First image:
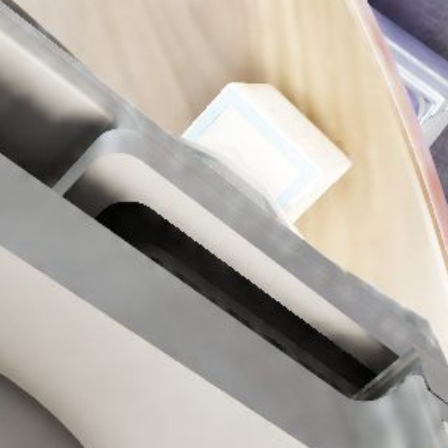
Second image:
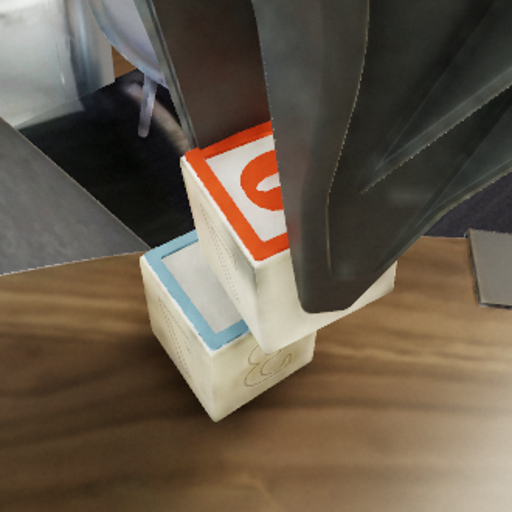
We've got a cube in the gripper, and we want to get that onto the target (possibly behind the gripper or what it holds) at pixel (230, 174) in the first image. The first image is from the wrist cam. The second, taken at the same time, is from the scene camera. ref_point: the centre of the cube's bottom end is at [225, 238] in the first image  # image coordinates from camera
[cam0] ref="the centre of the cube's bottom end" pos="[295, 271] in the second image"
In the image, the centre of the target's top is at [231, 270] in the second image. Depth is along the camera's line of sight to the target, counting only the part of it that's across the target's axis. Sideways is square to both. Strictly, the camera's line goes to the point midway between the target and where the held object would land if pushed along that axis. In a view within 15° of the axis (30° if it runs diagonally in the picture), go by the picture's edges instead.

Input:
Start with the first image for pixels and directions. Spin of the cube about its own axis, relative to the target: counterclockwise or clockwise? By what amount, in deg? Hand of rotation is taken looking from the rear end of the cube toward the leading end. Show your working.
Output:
Across its leading end, its midline runs from [185, 184] to [265, 295]
Matched to the target, that would run from [180, 188] to [271, 290]
So it's rolled about 6° clockwise
=> clockwise, 6 degrees
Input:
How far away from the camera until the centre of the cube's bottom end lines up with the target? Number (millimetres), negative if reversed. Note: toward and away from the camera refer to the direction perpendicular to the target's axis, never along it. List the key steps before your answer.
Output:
The first image: leading end at [225, 238], target at [230, 174]
The second image: leading end at [295, 271], target at [231, 270]
Let g be the gap along the axis, d the offset away from the first image's camera, and s the offset downward in the first image
s ≈ 12.0 mm
In the first image it looks 6.4 mm out along the axis: 0.37 g + 0.92 d - 0.08 s = 6.4
In the second image it looks 0.6 mm out along the axis: 0.62 g - 0.75 d + 0.23 s = 0.6
Solving: g = 4.2 mm, d = 6.3 mm
=> -6.3
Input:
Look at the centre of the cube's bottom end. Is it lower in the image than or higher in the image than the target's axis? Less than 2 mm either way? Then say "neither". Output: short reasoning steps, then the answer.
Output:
Leading end at [225, 238], target at [230, 174]
Gap along the axis ≈ 4.1 mm
Pushed straight on, it lands at [231, 235]
Its miss has a component of 54.5 px down in the image
Scale that way ≈ 4.54 px/mm
Offset = 54.5 / 4.54 = 12.0 mm
=> lower
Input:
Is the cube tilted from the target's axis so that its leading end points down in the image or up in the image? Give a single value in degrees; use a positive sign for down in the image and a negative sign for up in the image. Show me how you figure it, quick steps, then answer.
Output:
Leading end at [225, 238]
10 mm back along its center line: [205, 244]
If it were straight, that would be at [208, 249]
The difference has a component of 5.3 px up in the image
At about 4.86 px/mm, that's 5.3 / 4.86 = 1.1 mm
Its rear end leans asin(1.1 / 10) = 6° that way, so its leading end points down in the image
=> 6
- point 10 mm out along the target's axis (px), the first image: [214, 181]
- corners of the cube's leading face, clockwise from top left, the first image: [139, 224], [233, 142], [317, 255], [216, 333]
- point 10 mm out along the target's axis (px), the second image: [233, 240]
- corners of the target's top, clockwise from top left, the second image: [138, 252], [247, 204], [323, 289], [211, 350]
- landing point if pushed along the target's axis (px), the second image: [293, 283]
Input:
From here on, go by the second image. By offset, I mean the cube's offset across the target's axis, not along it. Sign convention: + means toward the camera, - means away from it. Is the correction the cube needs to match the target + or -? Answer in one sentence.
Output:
The correction is -.
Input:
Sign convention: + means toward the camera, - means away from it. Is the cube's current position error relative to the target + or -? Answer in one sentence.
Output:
The error is +.
